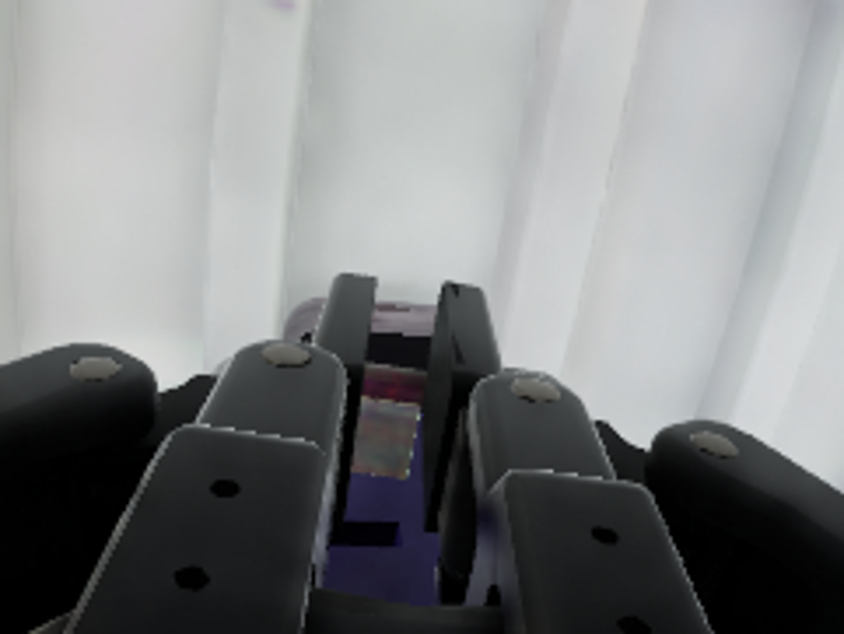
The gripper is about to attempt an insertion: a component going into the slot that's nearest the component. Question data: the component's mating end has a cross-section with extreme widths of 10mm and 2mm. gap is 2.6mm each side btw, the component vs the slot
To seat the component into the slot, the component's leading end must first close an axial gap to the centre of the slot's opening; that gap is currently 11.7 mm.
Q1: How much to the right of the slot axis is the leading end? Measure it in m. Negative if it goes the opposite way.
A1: +0.002

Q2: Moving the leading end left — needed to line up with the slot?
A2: yes

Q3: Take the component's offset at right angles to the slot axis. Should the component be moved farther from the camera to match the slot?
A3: No

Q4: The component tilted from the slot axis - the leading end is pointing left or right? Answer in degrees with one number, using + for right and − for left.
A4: -1

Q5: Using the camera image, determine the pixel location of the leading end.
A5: [378, 473]

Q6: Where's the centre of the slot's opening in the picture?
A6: [358, 533]

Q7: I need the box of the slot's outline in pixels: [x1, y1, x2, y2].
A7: [315, 519, 403, 547]

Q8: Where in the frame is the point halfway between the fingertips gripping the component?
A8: [401, 336]

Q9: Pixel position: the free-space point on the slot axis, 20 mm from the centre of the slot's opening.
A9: [372, 438]

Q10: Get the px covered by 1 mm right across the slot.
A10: 5.6

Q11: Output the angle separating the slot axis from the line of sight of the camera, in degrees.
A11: 51

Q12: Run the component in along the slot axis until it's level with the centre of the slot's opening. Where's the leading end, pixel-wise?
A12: [370, 526]

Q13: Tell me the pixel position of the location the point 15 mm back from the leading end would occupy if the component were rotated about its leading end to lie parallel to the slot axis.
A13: [389, 397]
